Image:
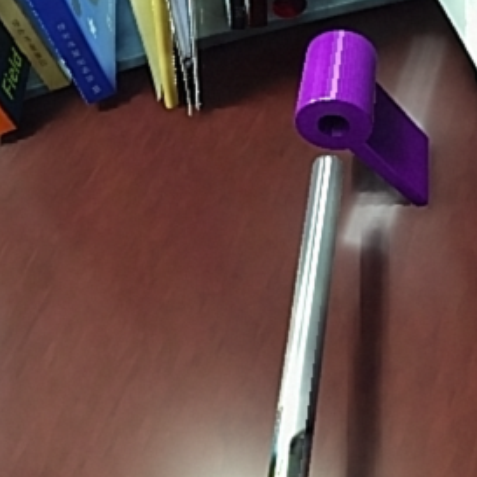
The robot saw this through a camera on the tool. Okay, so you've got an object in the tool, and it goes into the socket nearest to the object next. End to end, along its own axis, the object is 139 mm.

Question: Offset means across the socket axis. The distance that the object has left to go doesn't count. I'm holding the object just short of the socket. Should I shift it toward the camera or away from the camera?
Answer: I should shift it toward the camera.
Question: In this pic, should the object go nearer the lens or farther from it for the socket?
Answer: Nearer
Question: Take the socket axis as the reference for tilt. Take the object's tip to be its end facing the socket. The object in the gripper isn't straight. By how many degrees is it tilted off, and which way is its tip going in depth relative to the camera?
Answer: 2°, tip away from the camera
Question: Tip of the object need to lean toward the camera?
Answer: Yes
